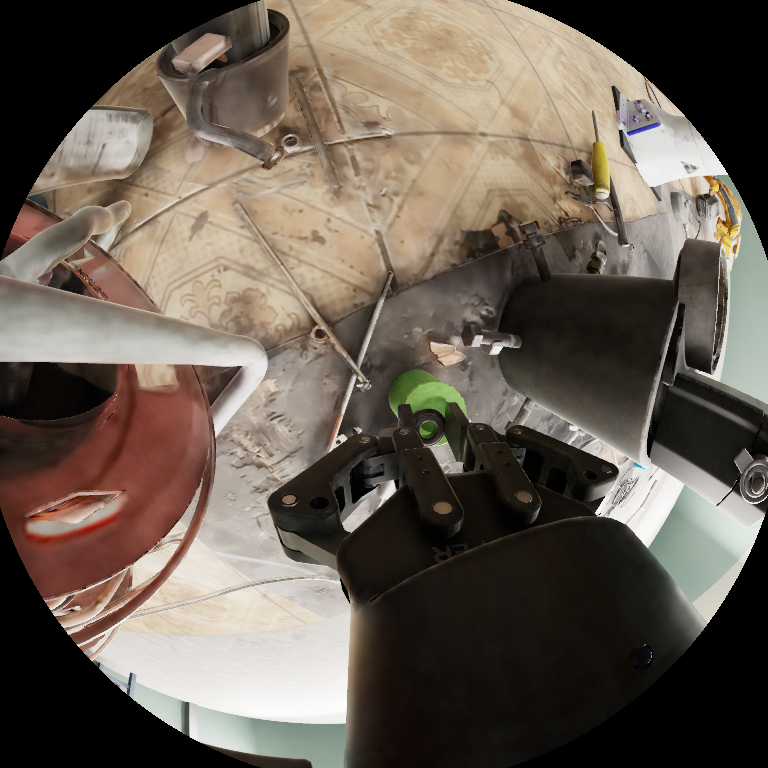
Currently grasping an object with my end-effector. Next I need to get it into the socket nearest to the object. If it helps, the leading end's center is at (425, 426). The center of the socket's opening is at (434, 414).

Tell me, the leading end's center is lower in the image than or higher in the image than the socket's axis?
lower

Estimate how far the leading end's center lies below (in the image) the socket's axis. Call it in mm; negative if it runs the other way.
+6.3

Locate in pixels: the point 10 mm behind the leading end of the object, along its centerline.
(428, 430)

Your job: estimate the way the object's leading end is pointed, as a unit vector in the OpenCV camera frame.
[-0.02, -0.07, 1.00]

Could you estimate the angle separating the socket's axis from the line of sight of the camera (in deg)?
11°

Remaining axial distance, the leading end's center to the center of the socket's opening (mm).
Can't tell exactly from nearly end-on: probably 8 to 29 mm. A side view would help.

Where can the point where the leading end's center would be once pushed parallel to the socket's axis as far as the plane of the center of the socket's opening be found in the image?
(423, 423)

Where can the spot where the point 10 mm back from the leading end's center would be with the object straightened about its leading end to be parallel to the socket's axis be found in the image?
(427, 429)

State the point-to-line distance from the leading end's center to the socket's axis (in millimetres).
10.2 mm
